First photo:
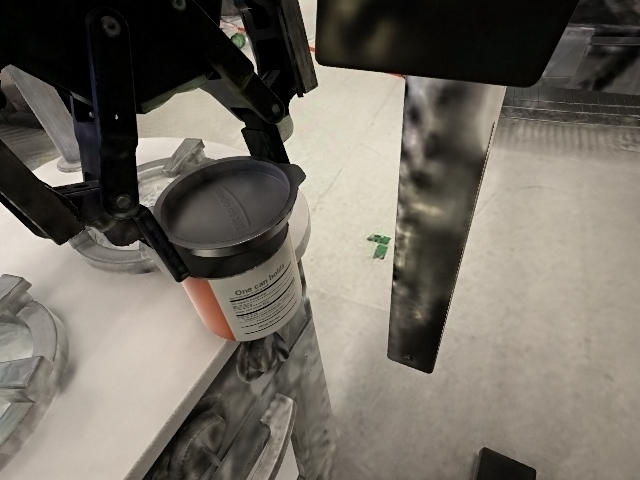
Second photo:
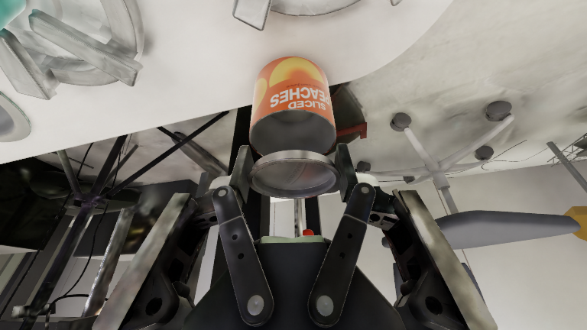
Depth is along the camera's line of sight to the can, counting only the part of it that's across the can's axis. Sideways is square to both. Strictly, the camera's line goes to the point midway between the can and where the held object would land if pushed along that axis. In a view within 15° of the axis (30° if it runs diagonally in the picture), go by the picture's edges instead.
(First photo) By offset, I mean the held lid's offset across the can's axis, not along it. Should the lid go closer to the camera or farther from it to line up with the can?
Farther
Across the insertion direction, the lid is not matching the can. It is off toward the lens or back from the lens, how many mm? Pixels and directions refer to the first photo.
Toward the lens, 9.8 mm.
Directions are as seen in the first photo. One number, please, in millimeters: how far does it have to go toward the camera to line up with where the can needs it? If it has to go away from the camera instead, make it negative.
-9.8 mm
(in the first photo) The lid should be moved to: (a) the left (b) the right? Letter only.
a
